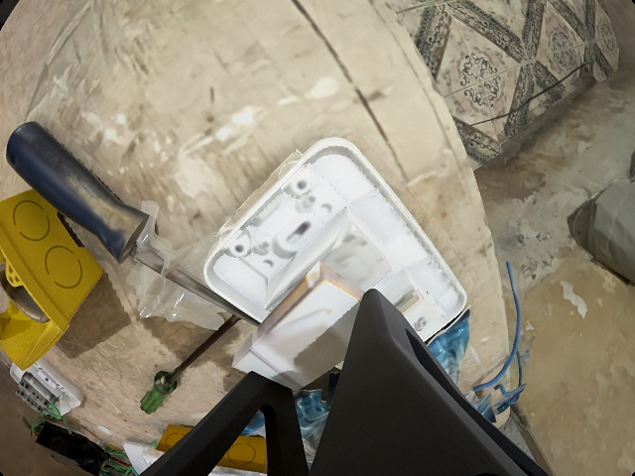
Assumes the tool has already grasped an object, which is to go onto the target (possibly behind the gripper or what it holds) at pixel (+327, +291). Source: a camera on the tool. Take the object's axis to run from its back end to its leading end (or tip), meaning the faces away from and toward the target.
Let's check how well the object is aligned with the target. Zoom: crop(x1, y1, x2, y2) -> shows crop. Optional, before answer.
crop(180, 140, 480, 440)
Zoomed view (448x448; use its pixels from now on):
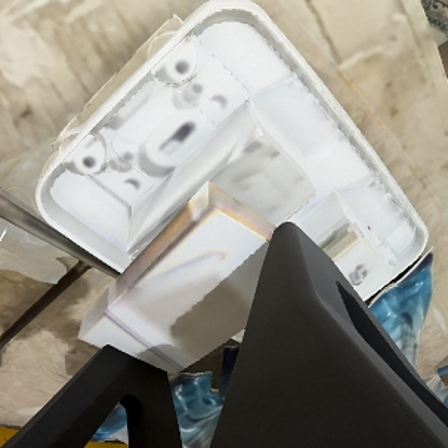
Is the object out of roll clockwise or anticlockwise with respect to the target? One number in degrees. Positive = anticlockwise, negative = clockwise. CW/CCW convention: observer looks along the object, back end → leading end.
7.9
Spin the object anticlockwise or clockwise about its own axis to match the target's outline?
Clockwise
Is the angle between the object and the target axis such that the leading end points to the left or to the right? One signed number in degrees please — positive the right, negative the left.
5.9
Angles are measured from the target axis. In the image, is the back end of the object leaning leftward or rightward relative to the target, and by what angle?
Leftward, 5.9°
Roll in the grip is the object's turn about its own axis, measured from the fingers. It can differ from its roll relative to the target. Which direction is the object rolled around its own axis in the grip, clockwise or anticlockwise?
Anticlockwise
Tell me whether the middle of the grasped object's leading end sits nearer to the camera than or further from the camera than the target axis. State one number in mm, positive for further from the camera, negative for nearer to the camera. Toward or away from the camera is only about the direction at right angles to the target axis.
1.3
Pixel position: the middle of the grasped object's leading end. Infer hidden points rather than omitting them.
[190, 288]
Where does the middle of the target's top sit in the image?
[220, 225]
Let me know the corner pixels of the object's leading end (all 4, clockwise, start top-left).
[208, 180], [315, 253], [178, 358], [82, 312]
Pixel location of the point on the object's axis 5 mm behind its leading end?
[189, 306]
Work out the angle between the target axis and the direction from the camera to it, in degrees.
37.8°
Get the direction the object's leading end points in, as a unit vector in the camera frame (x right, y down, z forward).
[-0.01, -0.44, 0.90]
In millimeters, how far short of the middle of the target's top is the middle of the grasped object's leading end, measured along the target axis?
18.3 mm
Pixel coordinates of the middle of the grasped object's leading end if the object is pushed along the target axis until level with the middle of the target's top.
[184, 235]
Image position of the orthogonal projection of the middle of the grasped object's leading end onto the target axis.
[232, 277]
